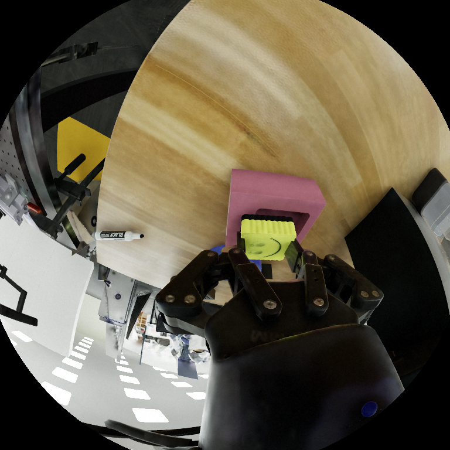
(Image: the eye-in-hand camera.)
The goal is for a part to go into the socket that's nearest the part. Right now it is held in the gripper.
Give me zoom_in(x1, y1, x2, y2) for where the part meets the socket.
zoom_in(190, 150, 340, 300)
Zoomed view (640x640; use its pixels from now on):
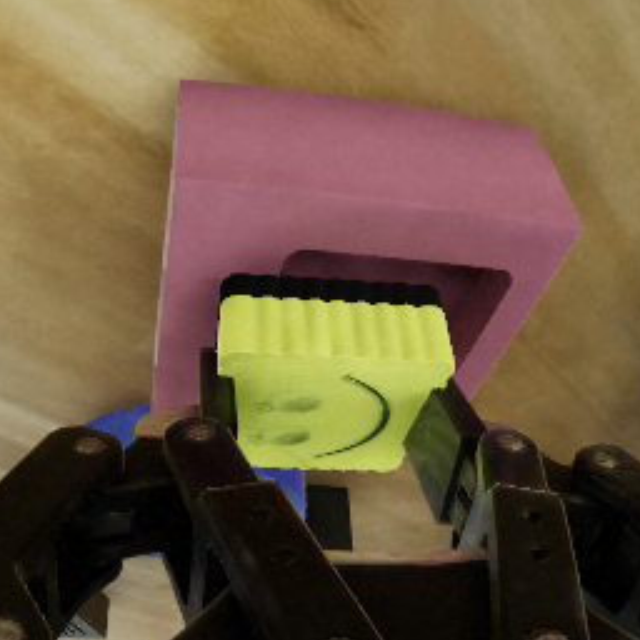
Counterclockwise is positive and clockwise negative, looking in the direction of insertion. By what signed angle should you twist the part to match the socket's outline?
-4°
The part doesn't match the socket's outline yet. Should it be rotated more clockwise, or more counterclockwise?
It should be rotated more clockwise.
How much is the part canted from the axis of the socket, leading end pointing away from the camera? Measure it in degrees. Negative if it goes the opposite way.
0
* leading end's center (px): (317, 345)
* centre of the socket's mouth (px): (374, 337)
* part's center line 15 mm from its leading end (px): (320, 397)
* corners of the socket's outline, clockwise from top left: (287, 247), (519, 271), (436, 403), (246, 392)
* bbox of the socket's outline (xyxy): [246, 247, 519, 403]
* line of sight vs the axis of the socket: 53 degrees
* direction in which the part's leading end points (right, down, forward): [0.08, -0.78, 0.62]
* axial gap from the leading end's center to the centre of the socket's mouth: 1 mm
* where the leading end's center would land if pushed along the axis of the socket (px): (316, 341)
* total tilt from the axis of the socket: 1 degree
